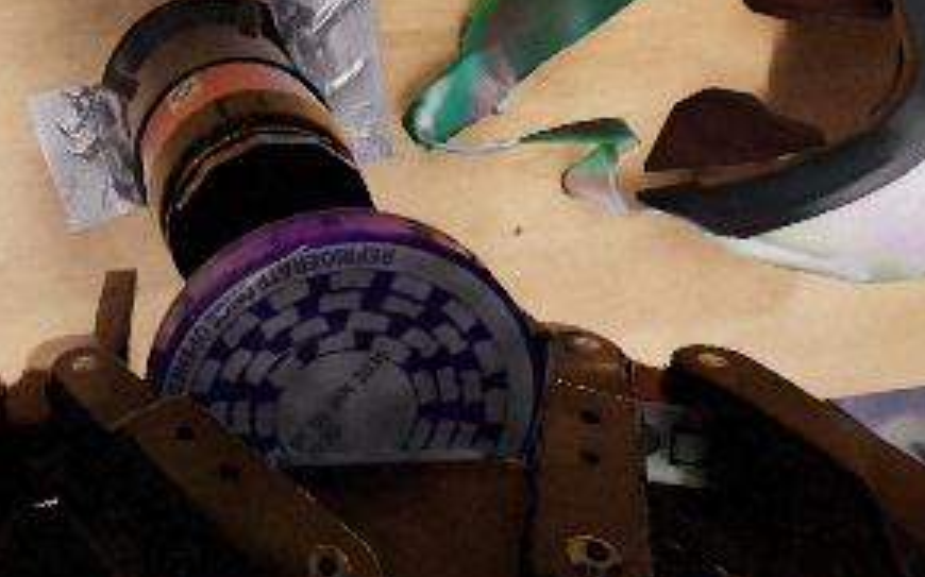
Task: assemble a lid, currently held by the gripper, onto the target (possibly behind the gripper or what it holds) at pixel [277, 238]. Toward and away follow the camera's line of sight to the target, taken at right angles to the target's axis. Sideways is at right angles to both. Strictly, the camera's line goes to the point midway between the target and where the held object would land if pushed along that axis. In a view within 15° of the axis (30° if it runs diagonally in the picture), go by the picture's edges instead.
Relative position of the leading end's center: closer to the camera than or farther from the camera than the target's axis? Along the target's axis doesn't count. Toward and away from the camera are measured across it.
Closer

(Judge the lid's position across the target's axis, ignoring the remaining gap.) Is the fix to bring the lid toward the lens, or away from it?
Away from the lens, 13.0 mm.

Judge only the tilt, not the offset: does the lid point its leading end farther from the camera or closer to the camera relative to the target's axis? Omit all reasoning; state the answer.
Farther

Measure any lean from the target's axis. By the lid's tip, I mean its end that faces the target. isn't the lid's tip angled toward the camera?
no

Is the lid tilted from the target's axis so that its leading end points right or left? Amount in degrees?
0 deg

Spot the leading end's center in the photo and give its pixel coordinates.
[333, 385]

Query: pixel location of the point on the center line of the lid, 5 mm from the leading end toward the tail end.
[341, 402]

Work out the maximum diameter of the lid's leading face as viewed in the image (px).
380 px

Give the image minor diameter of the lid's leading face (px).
324 px

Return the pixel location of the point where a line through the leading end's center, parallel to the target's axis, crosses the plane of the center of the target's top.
[253, 205]

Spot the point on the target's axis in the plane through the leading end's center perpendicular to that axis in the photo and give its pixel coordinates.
[369, 430]
